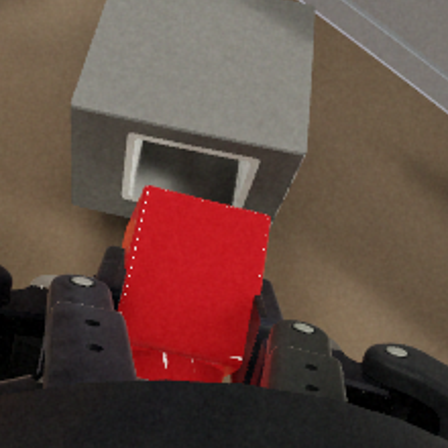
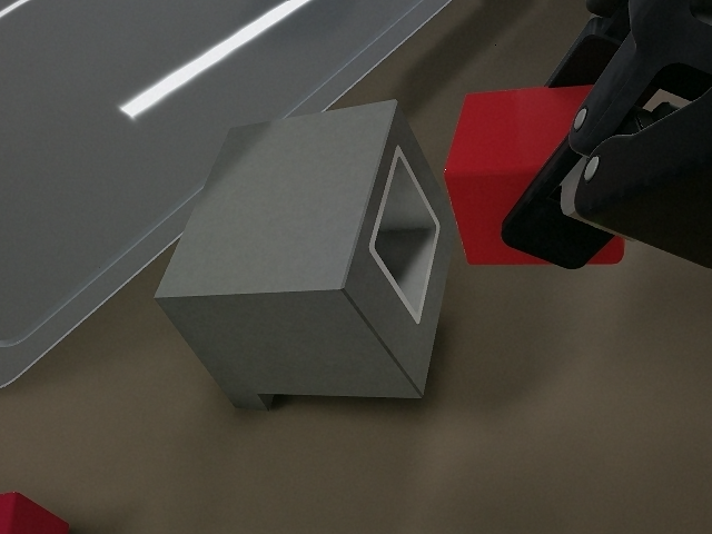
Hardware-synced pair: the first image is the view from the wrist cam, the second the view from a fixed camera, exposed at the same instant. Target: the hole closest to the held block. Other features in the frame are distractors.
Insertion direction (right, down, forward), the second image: [-0.89, 0.05, 0.46]
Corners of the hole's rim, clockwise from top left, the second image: (398, 154), (437, 226), (417, 315), (373, 247)
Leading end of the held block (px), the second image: (467, 179)
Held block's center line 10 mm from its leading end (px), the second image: (505, 177)
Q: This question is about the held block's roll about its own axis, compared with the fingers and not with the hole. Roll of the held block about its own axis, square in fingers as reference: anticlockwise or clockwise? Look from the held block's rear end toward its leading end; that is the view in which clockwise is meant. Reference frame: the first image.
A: Clockwise
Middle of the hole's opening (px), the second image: (408, 235)
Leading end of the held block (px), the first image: (194, 222)
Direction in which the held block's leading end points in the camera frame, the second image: [-0.92, 0.00, 0.39]
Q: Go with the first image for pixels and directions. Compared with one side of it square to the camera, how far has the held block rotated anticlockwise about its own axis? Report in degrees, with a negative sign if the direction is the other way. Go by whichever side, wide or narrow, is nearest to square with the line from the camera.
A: -9
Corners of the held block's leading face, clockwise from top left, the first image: (145, 183), (272, 215), (235, 255), (126, 228)
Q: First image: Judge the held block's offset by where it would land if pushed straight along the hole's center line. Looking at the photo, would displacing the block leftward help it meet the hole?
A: Yes
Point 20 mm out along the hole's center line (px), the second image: (475, 230)
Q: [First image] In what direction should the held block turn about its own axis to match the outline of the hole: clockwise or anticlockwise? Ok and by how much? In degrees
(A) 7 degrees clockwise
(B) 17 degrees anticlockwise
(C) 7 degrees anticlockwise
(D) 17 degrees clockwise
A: C
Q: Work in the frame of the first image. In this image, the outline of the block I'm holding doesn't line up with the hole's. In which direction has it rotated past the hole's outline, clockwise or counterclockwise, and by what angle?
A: Clockwise, 7°.
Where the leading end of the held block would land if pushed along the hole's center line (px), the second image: (390, 188)
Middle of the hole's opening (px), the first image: (186, 180)
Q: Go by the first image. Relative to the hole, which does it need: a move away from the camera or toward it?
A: away
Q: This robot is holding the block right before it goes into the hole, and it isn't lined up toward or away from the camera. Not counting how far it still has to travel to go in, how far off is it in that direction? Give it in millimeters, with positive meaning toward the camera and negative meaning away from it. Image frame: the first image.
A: +16 mm
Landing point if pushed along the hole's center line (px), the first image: (207, 153)
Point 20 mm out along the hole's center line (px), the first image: (174, 240)
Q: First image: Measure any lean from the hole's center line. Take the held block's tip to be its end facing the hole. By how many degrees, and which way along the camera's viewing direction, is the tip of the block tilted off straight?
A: 5° toward the camera
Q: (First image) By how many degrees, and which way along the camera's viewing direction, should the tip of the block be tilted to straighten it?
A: 5° away from the camera
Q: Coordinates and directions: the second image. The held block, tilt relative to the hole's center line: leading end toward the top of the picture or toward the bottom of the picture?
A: Up
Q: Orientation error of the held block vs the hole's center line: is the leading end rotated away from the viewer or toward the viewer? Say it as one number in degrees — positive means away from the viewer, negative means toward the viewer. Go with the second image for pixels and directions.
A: -4
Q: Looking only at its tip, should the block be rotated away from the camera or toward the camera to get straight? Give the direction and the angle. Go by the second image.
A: Away from the camera, 4°
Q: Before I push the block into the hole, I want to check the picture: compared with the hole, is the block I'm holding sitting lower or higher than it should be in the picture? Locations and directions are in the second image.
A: higher
